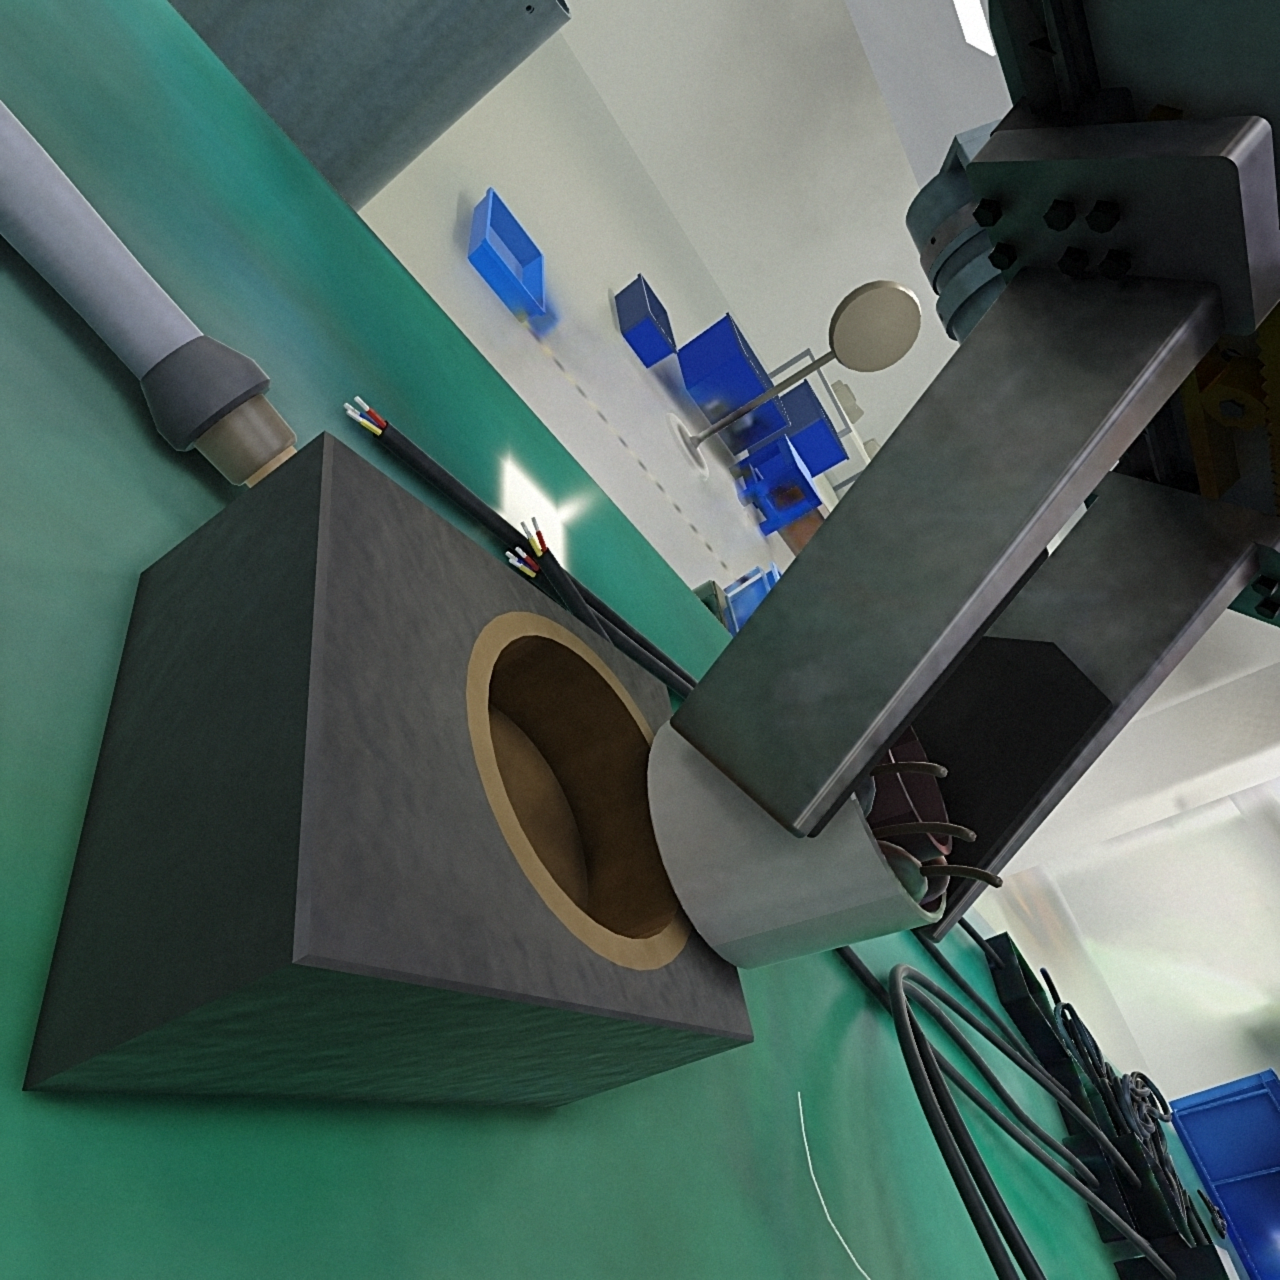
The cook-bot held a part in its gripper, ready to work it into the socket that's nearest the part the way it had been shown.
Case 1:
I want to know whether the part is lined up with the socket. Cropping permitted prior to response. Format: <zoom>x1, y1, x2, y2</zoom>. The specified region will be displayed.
<zoom>460, 480, 1130, 1150</zoom>
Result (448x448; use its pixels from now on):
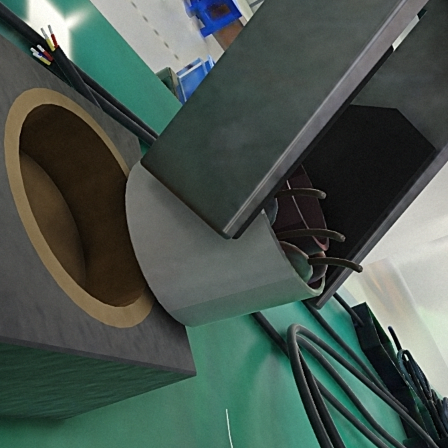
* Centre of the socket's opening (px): (90, 199)
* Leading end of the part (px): (171, 239)
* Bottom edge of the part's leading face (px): (204, 322)
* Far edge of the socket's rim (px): (131, 186)
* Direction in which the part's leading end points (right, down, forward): [-0.82, 0.39, 0.42]
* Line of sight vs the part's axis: 65 degrees
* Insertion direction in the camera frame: [-0.82, 0.45, 0.34]
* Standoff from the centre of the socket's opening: 3.7 mm
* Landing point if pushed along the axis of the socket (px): (160, 244)
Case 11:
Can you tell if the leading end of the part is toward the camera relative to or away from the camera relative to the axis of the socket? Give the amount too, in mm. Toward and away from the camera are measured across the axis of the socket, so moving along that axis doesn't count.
Away, 26.8 mm
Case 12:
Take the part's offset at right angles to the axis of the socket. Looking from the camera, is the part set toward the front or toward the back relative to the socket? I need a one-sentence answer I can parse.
It is set toward the back.
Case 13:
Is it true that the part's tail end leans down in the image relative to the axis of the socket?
Yes
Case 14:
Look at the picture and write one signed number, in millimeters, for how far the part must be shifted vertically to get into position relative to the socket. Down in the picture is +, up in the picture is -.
-17.1 mm
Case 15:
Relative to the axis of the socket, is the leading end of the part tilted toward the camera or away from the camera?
Away
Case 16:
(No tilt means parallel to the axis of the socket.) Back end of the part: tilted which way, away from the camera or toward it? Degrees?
Toward the camera, 4°
